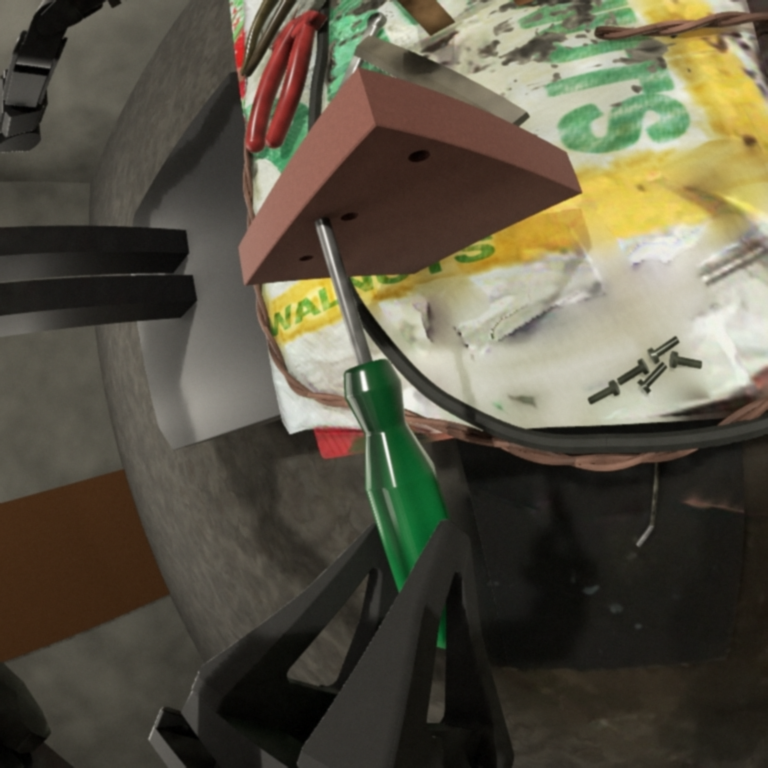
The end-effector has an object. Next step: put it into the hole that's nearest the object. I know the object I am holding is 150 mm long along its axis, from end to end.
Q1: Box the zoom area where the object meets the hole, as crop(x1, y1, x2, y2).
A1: crop(270, 210, 380, 320)
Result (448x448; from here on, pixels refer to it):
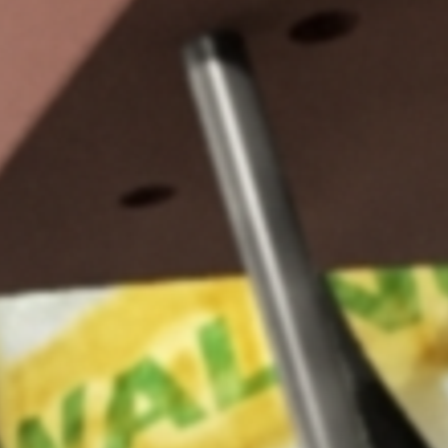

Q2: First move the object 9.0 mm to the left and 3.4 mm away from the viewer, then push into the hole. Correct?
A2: No. That move goes the wrong way. Swing the object's tail end 4° to the left, pivoting on its leading end. Shift the object 9.0 mm to the right and 3.4 mm away from the viewer. Then push it straight in.

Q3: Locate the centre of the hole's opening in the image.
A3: (324, 27)

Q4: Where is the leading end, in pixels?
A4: (211, 40)

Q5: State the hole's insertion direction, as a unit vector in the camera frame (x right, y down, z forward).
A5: [-0.22, -0.98, -0.03]

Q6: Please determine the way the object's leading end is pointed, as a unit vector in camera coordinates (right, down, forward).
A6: [-0.29, -0.96, -0.02]

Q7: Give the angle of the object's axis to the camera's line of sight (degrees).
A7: 65

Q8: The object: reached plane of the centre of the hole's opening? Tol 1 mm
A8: Yes

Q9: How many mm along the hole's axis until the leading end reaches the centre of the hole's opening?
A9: 0.5 mm

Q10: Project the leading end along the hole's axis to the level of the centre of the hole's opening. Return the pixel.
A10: (210, 35)

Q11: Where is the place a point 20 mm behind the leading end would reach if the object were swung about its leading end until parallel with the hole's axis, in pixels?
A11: (260, 272)

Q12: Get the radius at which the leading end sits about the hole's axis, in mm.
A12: 9.7

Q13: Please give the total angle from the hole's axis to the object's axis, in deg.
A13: 4
